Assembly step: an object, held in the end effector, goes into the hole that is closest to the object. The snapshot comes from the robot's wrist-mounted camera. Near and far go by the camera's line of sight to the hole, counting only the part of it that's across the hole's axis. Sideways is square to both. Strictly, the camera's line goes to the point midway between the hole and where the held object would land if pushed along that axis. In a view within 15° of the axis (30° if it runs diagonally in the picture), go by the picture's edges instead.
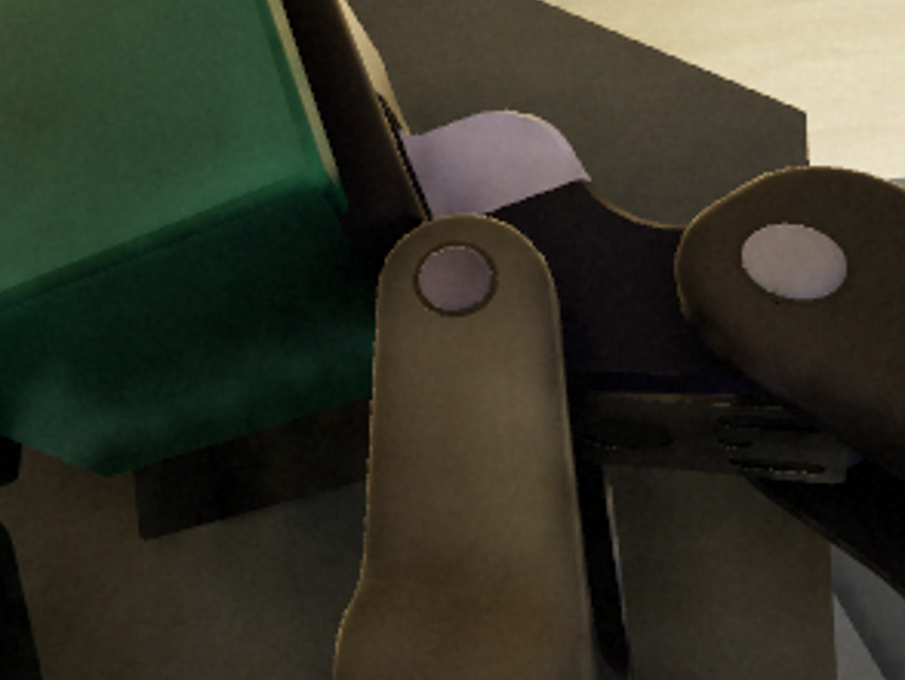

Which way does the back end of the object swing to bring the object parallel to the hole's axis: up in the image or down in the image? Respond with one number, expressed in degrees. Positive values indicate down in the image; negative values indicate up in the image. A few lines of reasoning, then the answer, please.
Leading end at (235, 258)
50 mm back along its center line: (49, 73)
If it were straight, that would be at (49, 76)
The difference has a component of 2.0 px up in the image
At about 9.36 px/mm, that's 2.0 / 9.36 = 0.2 mm
Its back end leans asin(0.2 / 50) = 0° that way
So: 0

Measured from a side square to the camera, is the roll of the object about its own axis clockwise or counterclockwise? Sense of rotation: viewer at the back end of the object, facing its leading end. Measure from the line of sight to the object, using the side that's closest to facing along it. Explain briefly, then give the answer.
Across its leading end, its midline runs from (93, 312) to (391, 198)
Square to the camera, that would run from (117, 383) to (346, 140)
So it's rolled about 29° clockwise
So: clockwise

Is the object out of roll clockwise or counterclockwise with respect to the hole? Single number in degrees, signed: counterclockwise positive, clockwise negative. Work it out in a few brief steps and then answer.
Across its leading end, its midline runs from (93, 312) to (391, 198)
Matched to the hole, that would run from (93, 311) to (391, 200)
So it's rolled about 1° counterclockwise
So: 1

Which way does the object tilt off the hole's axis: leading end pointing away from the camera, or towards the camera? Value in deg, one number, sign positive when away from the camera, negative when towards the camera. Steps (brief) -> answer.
If it were straight, the object would be seen about 33° from end-on
It's seen about 34° from end-on
Its back end leans 34 - 33 = 1° away from the camera, so its leading end points towards the camera
So: -1

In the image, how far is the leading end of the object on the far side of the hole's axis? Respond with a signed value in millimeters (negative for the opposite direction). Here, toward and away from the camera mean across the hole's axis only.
4.3
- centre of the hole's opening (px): (276, 297)
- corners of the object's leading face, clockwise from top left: (84, 182), (341, 71), (458, 370), (105, 484)
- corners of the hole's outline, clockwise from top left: (109, 207), (388, 93), (531, 434), (139, 545)
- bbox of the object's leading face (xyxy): [84, 71, 458, 484]
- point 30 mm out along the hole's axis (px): (192, 214)

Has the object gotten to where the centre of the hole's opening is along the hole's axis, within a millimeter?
no
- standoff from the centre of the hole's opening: 9.2 mm
